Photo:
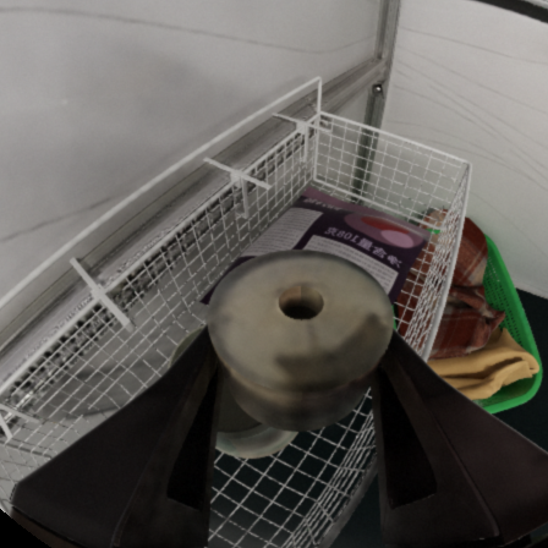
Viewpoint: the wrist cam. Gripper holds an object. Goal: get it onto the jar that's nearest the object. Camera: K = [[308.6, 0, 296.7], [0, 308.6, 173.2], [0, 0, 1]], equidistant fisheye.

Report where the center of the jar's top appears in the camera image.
(226, 373)

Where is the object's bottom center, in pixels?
(297, 366)

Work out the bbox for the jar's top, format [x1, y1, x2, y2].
[167, 319, 290, 432]

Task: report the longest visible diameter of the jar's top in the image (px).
123 px

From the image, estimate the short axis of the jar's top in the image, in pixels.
113 px

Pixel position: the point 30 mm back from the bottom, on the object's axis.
(300, 316)

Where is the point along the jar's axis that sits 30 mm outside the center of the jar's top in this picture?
(209, 345)

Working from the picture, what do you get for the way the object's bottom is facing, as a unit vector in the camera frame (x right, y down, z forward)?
[-0.02, 0.90, 0.43]

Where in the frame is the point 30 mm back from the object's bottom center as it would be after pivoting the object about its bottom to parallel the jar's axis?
(301, 334)

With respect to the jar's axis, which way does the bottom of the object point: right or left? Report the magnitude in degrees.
Left, 3°

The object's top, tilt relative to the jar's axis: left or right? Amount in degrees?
Right, 3°

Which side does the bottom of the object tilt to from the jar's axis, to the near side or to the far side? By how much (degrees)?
Near side, 11°

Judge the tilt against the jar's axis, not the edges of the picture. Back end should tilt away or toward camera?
toward

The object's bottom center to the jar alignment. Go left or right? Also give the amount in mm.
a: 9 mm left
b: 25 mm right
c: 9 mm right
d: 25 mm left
d
